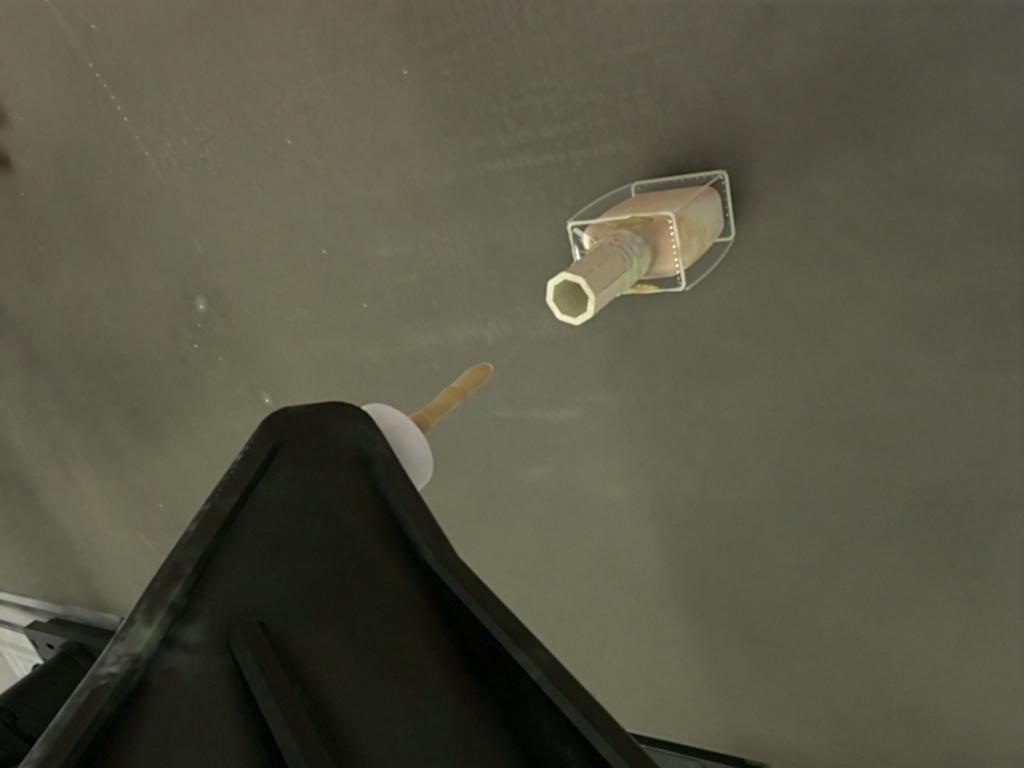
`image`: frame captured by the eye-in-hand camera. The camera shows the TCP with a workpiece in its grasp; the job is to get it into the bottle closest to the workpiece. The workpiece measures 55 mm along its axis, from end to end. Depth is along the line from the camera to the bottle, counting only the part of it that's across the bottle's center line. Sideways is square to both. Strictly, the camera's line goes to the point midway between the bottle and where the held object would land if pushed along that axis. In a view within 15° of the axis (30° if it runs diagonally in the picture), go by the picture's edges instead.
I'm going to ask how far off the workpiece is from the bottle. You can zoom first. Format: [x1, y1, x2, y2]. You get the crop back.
[300, 240, 630, 570]
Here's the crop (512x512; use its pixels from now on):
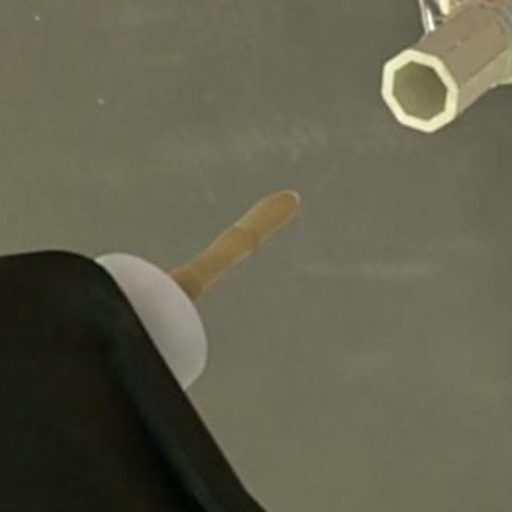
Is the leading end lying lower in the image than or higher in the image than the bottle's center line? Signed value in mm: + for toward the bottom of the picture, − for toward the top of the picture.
0.3
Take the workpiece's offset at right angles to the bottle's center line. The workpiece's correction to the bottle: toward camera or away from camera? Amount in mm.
Toward camera, 4.5 mm.
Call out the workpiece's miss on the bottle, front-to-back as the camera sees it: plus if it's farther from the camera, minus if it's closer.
+4.5 mm
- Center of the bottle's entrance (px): [419, 91]
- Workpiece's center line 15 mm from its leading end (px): [214, 260]
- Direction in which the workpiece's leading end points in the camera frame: [0.50, -0.46, 0.74]
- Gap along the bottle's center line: 26.1 mm
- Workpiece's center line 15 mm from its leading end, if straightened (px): [212, 259]
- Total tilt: 1°
